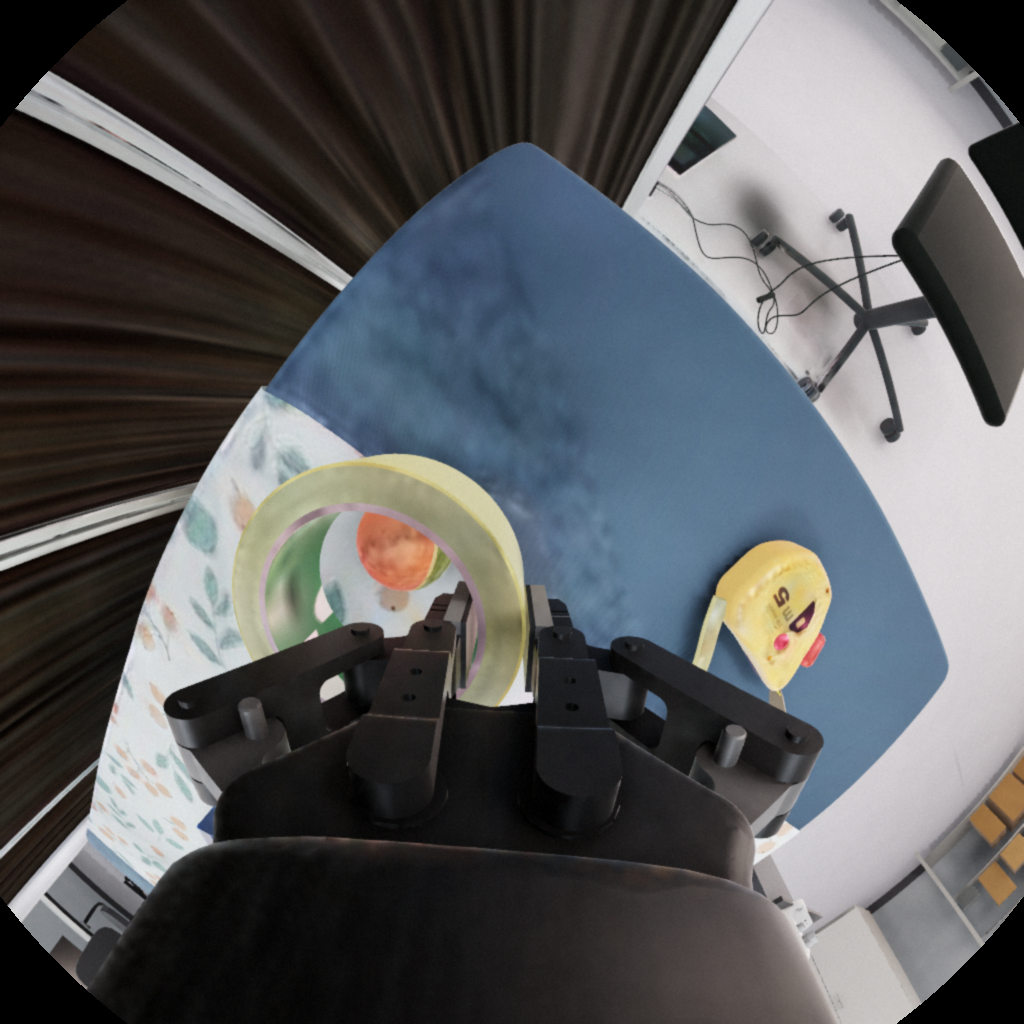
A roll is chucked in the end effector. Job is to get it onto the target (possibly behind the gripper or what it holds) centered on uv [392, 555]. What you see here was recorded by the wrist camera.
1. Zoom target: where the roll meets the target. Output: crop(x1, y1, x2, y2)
crop(200, 380, 550, 730)
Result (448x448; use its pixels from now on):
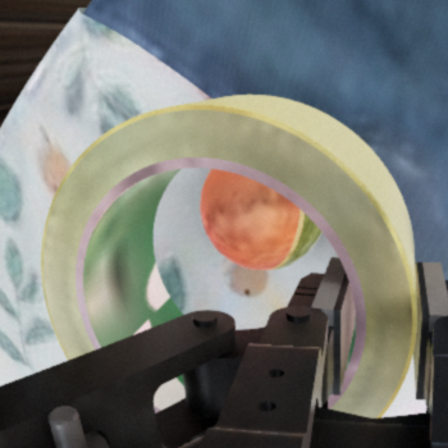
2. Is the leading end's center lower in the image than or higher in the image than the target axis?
lower
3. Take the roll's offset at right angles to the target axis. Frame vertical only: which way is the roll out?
Toward the bottom
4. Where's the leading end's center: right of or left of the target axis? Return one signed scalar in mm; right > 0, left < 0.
5.8
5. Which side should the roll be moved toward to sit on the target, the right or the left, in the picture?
left
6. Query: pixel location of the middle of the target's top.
(245, 224)
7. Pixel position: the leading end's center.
(255, 254)
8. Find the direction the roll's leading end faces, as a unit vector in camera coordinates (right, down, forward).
[0.01, -0.18, 0.98]
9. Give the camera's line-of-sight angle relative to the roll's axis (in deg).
24°
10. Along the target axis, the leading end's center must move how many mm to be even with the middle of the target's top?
10.3 mm
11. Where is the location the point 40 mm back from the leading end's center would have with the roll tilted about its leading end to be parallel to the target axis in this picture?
(217, 305)
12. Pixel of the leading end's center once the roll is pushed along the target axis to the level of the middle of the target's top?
(263, 244)
